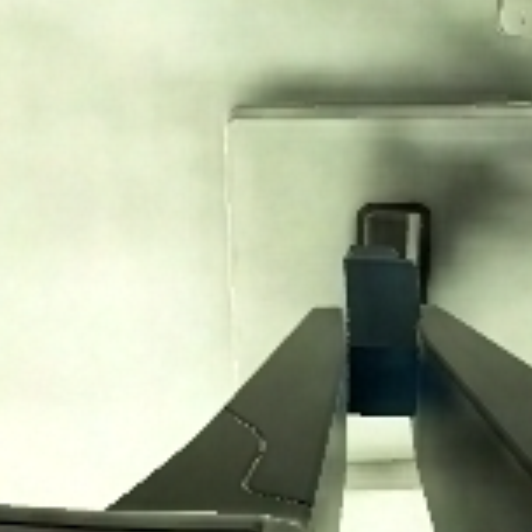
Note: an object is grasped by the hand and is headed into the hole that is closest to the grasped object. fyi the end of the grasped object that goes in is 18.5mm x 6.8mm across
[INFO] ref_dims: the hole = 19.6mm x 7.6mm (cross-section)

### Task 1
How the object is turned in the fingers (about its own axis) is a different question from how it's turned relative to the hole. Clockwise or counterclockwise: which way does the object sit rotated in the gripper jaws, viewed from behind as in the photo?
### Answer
Clockwise

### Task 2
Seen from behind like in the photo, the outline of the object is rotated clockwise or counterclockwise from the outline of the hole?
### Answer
clockwise

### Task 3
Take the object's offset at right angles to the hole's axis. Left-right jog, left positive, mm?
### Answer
-4.7 mm

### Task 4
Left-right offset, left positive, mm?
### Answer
4.7 mm

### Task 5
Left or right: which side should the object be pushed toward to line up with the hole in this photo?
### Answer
right

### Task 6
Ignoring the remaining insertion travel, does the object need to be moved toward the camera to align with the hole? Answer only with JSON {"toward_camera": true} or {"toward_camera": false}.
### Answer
{"toward_camera": true}

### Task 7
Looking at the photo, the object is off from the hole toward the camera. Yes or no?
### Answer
No
